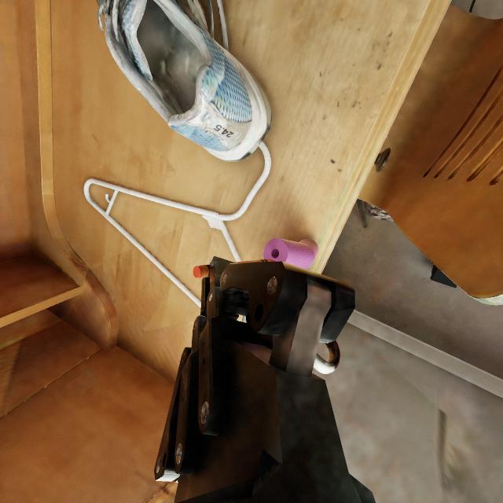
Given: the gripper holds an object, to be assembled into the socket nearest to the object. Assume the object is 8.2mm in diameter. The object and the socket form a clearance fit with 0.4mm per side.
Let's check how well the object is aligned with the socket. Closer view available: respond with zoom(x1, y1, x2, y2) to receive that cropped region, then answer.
zoom(220, 210, 320, 310)
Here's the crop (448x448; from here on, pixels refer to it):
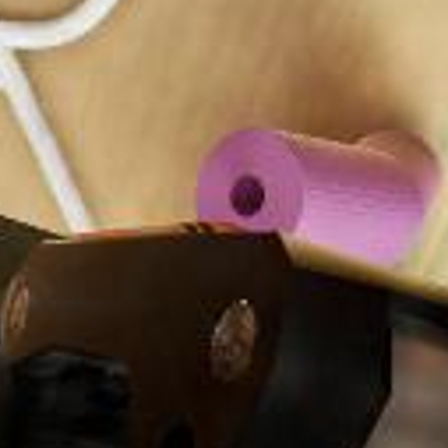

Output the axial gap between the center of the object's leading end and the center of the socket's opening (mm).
3.6 mm

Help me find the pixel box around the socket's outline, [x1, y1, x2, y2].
[230, 174, 264, 217]

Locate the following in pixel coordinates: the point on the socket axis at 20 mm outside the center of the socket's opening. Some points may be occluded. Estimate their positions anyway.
(184,188)

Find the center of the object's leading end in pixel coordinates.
(248,237)

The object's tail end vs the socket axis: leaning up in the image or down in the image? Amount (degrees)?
Can't tell exactly from this view: somewhere between 19.0° up and 16.0° down. I'd look again from closer, or from another side.

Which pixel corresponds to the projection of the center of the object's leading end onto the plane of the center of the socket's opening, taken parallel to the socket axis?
(259,237)

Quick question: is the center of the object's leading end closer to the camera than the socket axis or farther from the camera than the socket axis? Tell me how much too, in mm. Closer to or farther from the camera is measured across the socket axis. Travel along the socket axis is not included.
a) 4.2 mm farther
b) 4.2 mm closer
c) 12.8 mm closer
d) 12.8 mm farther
b

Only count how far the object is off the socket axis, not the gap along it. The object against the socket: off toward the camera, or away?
toward the camera

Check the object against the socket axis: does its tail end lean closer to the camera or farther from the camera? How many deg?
Hard to tell from this view: probably between 9.0° closer and 26.0° farther. A closer look or another angle would help.

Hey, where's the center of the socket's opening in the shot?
(247,196)

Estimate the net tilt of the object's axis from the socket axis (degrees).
7.3°
